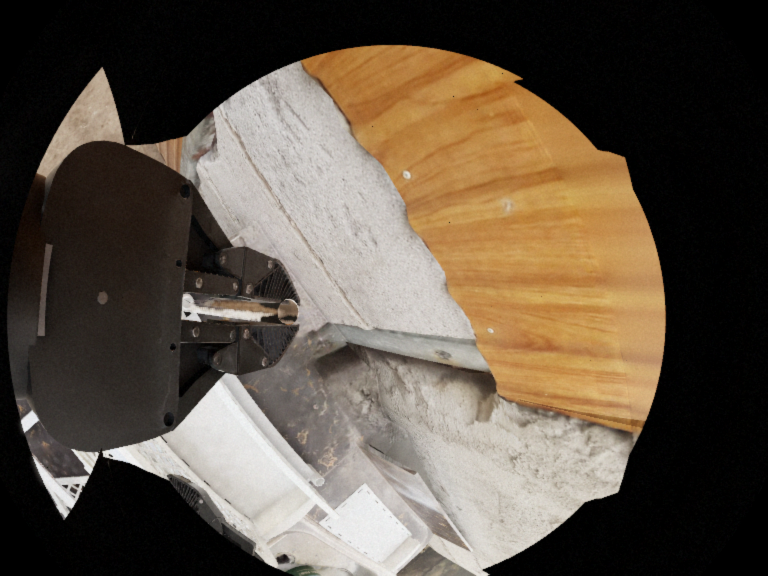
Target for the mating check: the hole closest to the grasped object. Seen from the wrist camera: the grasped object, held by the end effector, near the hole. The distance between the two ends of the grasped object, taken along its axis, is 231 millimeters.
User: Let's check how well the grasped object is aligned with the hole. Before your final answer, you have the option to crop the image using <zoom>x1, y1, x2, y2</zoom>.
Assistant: <zoom>140, 250, 240, 350</zoom>
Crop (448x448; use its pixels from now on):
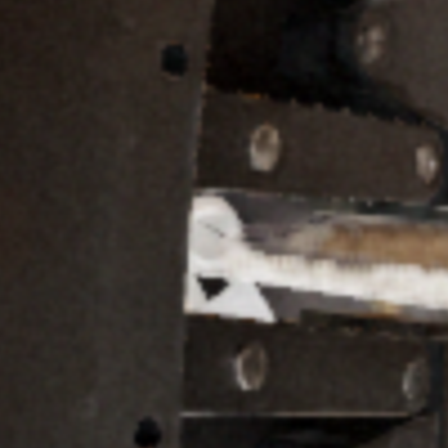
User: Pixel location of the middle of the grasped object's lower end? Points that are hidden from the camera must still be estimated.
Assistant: [242, 251]
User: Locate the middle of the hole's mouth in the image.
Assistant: [212, 241]
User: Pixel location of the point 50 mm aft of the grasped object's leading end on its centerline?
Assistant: [288, 255]
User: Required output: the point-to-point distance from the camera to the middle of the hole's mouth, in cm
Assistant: 40.1 cm
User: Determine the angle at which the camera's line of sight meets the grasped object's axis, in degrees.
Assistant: 14 degrees
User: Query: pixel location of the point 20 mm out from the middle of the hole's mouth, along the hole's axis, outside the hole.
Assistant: [215, 247]
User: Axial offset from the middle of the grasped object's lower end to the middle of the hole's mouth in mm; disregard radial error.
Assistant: Unclear when looking along the axis: about 1 to 42 mm. A look from the side would settle it.
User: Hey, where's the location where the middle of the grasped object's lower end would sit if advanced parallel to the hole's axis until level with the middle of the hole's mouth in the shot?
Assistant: [241, 249]
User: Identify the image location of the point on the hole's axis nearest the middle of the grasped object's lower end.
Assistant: [213, 244]
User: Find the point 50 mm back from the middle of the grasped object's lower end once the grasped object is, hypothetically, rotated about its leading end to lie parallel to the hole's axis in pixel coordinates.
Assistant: [252, 270]
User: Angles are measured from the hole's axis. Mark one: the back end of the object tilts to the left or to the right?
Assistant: right
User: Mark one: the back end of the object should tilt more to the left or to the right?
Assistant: left
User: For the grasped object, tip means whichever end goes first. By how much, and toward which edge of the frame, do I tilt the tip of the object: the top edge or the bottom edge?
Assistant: 4° toward the top edge
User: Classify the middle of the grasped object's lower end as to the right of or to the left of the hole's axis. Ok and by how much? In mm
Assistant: right, 8.5 mm
